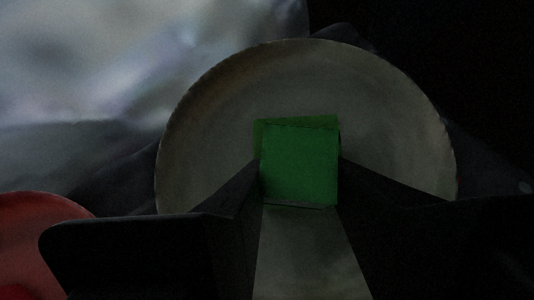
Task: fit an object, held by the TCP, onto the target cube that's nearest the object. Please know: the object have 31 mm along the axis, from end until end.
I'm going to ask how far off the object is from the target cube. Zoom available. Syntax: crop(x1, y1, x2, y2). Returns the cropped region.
crop(130, 30, 400, 300)
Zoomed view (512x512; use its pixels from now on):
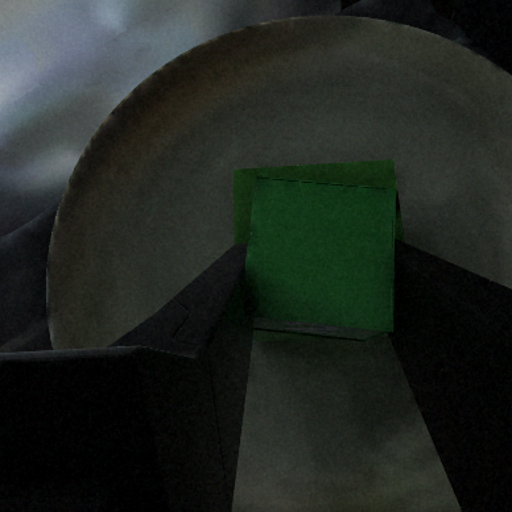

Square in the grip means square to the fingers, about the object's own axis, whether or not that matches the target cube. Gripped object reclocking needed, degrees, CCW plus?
+9°

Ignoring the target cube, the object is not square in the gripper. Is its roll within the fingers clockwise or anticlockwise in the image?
Clockwise

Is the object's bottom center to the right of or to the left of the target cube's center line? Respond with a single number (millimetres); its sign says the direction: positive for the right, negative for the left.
-3

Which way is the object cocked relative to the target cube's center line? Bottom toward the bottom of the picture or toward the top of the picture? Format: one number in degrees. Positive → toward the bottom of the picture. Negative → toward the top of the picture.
-1

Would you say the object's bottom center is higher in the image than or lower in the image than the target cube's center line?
lower

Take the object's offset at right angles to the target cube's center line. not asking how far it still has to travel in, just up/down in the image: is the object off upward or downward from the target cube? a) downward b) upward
a

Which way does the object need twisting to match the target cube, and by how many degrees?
Counterclockwise, 8°

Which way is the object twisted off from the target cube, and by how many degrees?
Clockwise, 8°

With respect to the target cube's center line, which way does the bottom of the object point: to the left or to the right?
left

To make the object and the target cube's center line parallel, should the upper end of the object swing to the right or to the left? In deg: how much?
4° left

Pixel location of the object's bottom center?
[310, 278]

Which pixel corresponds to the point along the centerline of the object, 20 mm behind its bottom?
[316, 261]

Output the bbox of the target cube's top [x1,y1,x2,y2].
[233, 158, 416, 328]

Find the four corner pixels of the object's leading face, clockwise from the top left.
[260, 220], [369, 230], [364, 342], [247, 329]

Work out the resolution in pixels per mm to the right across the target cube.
3.5

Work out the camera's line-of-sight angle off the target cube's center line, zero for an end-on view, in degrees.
17

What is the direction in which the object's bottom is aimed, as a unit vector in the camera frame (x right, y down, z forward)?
[0.03, 0.31, 0.95]

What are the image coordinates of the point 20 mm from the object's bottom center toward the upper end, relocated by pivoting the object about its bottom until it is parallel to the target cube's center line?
[310, 260]

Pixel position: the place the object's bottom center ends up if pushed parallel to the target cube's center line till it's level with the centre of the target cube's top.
[310, 281]
